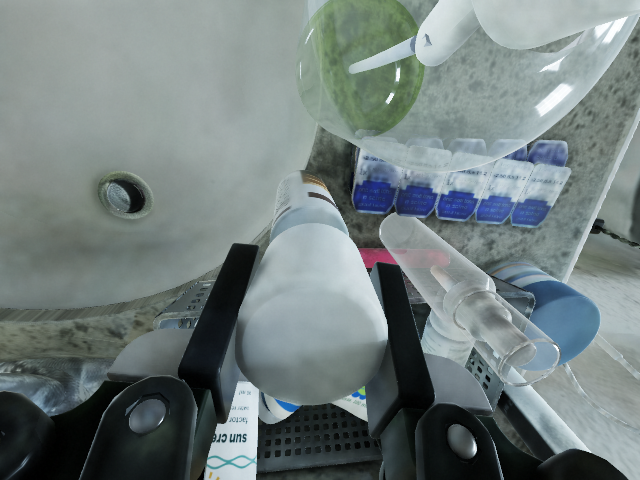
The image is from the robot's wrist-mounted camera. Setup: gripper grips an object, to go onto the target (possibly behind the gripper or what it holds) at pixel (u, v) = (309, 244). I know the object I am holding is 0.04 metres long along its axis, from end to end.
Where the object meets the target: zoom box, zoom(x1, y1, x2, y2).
zoom(180, 120, 460, 400)
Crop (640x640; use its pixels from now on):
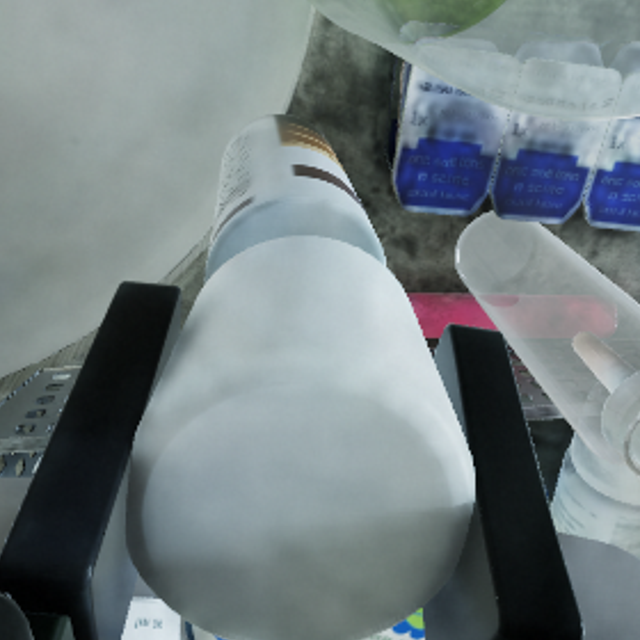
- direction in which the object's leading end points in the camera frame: [-0.02, -0.31, 0.95]
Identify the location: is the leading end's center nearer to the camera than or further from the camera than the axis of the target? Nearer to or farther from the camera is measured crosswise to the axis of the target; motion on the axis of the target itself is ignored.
nearer
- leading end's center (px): [301, 344]
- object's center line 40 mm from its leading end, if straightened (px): [331, 559]
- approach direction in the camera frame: [-0.10, -0.41, 0.91]
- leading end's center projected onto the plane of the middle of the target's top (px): [291, 273]
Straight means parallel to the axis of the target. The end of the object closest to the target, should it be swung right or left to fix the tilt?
It should be swung left.
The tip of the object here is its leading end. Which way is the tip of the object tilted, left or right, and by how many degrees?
Right, 4 degrees
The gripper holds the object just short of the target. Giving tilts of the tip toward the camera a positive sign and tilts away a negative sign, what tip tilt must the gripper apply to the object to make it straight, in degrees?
+7°
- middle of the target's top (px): [296, 283]
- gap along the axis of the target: 26.4 mm
